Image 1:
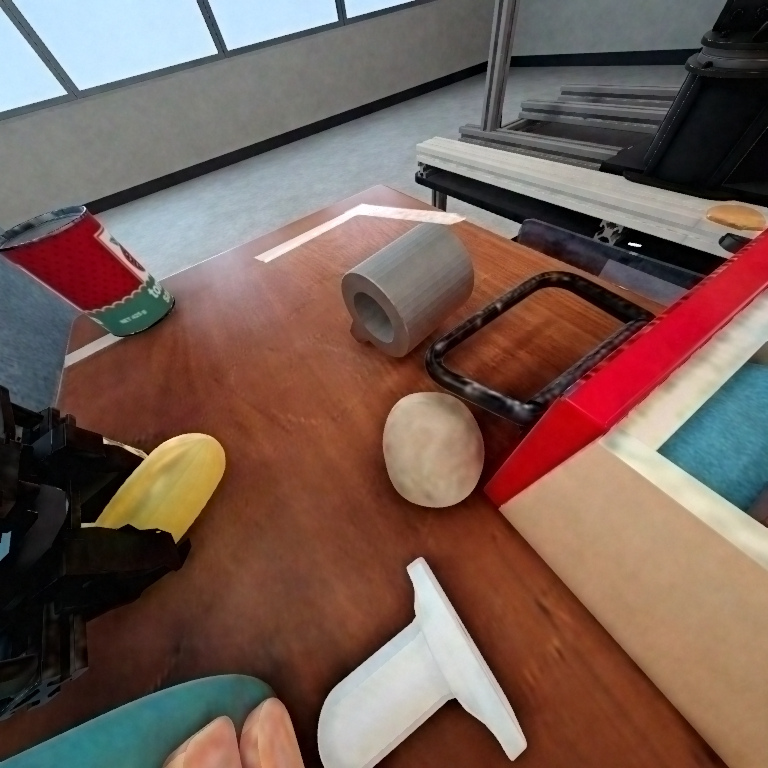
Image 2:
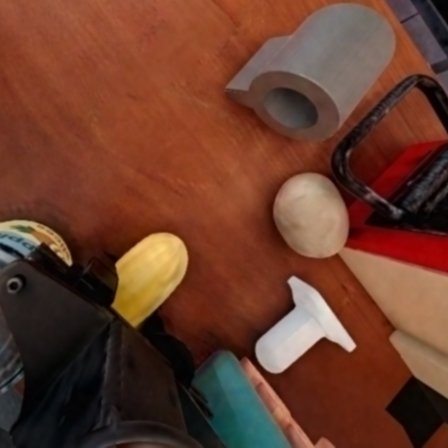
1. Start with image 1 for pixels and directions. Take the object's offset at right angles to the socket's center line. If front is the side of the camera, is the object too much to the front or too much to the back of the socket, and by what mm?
Too much to the front, 1 mm.
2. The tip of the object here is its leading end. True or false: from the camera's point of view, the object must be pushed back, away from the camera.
True
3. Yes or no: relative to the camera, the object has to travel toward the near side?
No
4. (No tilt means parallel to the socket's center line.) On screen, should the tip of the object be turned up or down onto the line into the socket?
down
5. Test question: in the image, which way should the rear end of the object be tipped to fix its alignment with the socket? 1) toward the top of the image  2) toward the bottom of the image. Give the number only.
1
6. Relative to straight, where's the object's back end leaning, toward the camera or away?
It's leaning away from the camera.
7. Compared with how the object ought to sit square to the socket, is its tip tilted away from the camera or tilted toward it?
Toward it
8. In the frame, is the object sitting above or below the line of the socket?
Above
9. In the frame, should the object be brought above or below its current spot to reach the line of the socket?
Below
